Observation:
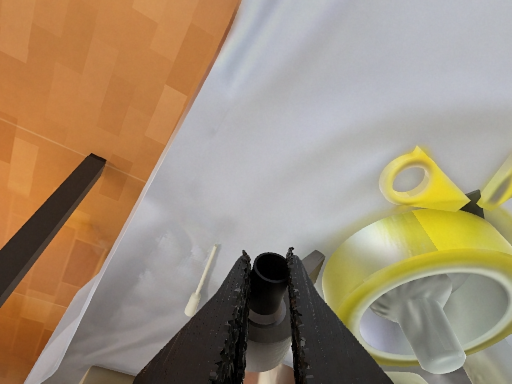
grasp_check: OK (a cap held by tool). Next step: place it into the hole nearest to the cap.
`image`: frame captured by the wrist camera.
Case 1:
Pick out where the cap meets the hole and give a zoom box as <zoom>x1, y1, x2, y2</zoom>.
<zoom>210, 240, 310, 340</zoom>
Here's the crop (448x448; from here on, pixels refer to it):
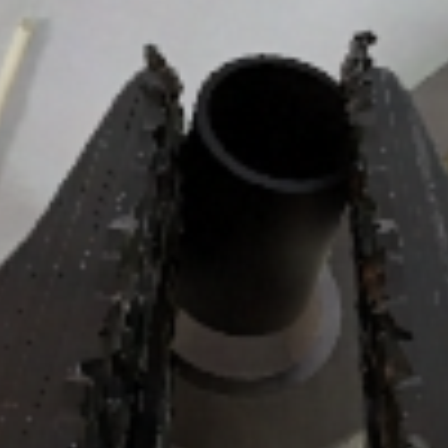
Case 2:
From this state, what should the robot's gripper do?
Move the cap 1.9 mm toward the camera. Then slide it straight in.
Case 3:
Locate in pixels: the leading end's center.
(235, 271)
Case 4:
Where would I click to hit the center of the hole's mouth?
(235, 296)
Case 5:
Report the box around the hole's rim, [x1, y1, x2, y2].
[146, 222, 323, 378]
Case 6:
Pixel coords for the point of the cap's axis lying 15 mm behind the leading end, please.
(262, 183)
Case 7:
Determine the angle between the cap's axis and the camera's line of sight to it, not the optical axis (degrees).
38 degrees
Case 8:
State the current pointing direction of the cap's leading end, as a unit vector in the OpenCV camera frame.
[-0.18, 0.81, 0.56]
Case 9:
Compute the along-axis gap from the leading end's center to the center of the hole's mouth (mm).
1.8 mm
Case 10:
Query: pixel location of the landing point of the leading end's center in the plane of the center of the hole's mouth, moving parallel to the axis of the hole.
(232, 280)
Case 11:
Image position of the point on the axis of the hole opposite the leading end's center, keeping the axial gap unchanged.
(237, 286)
